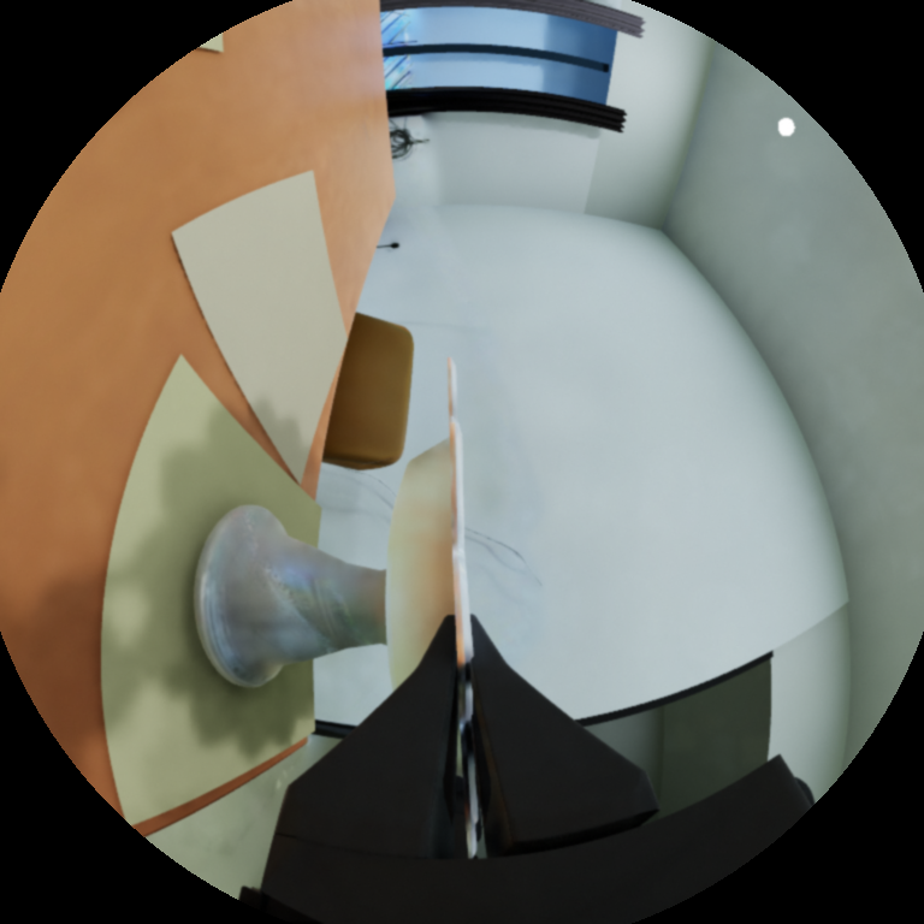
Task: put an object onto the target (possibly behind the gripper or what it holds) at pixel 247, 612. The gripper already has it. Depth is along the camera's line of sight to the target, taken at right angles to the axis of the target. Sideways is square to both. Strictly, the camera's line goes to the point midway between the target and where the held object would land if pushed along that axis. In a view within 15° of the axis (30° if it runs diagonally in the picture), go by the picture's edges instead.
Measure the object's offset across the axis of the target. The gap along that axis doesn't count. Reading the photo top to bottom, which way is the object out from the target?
Toward the top
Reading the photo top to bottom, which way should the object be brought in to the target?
Toward the bottom
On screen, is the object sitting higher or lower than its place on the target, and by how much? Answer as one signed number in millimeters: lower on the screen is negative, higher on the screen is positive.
+13.1 mm
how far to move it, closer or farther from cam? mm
farther, 11.7 mm
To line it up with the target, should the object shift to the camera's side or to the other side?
the other side
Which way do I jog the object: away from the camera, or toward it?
away
